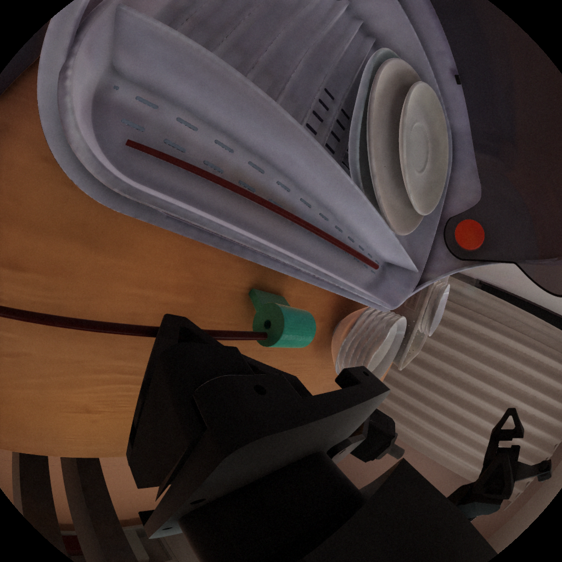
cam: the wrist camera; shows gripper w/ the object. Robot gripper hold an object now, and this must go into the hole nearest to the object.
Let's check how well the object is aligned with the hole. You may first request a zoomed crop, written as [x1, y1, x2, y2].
[210, 290, 310, 390]
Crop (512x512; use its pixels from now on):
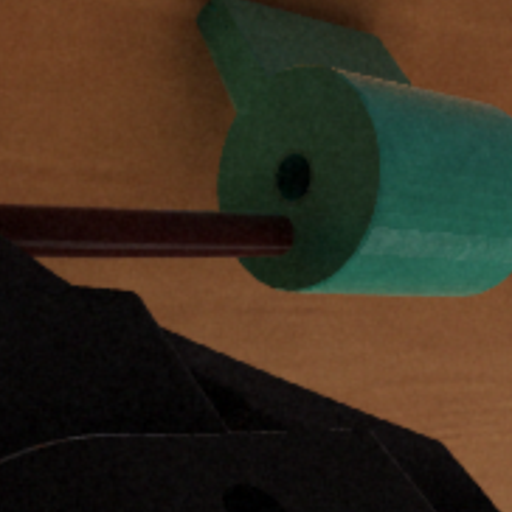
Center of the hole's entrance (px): (293, 177)
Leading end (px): (278, 234)
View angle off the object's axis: 41°
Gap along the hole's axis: 0.0043 m
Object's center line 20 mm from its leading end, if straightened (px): (174, 224)
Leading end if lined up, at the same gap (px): (273, 174)
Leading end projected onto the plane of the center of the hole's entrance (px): (298, 236)
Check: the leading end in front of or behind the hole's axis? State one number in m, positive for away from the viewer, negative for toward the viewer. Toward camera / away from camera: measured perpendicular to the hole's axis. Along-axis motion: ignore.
-0.0024
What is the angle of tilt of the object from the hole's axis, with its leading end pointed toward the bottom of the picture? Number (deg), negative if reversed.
-3
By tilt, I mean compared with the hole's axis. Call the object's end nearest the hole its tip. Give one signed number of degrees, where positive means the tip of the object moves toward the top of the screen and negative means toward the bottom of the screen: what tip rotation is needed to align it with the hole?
-3
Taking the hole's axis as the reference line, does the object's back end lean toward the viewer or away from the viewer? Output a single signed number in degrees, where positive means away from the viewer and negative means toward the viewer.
-4
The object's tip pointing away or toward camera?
away
